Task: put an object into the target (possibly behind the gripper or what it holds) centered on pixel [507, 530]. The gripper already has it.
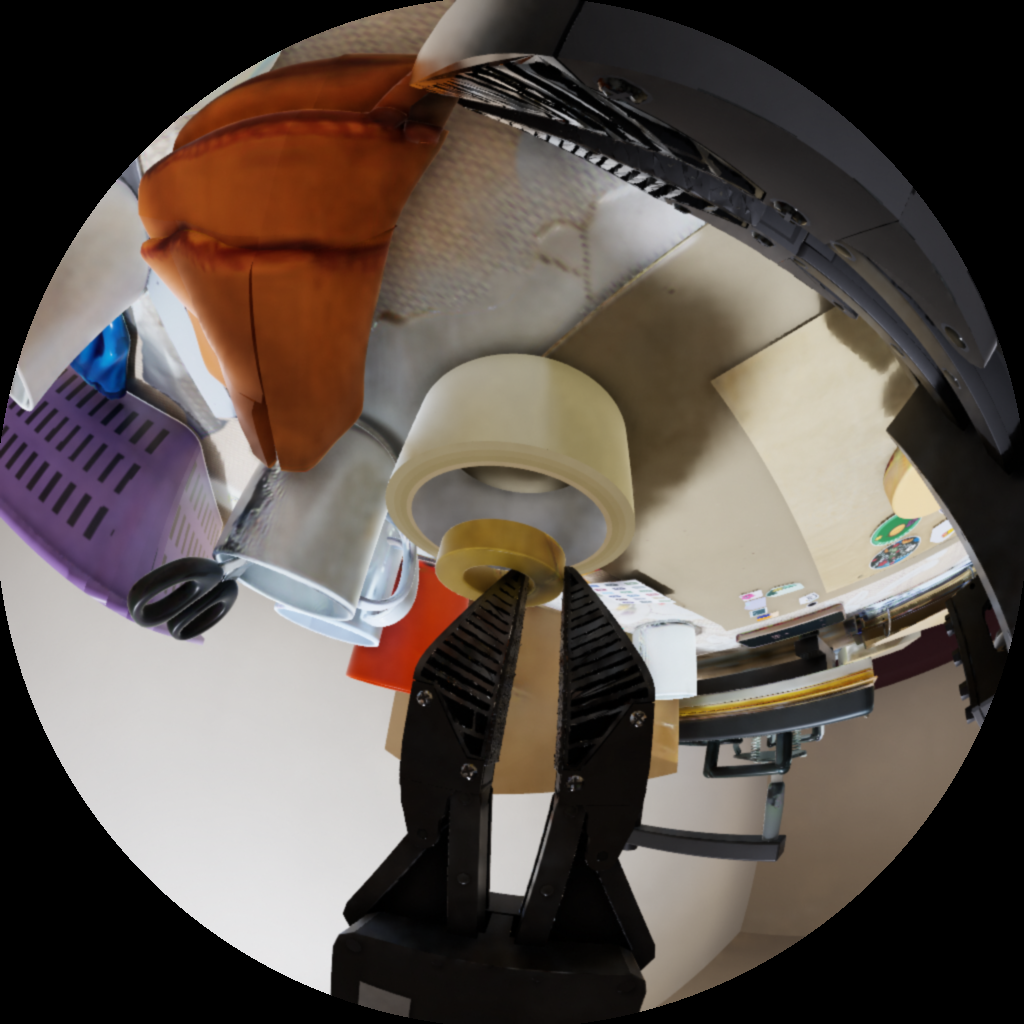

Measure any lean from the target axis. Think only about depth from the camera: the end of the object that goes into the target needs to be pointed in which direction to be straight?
Toward the camera
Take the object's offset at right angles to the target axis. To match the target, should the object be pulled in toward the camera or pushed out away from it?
Pulled in
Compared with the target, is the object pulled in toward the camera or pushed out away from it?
Pushed out
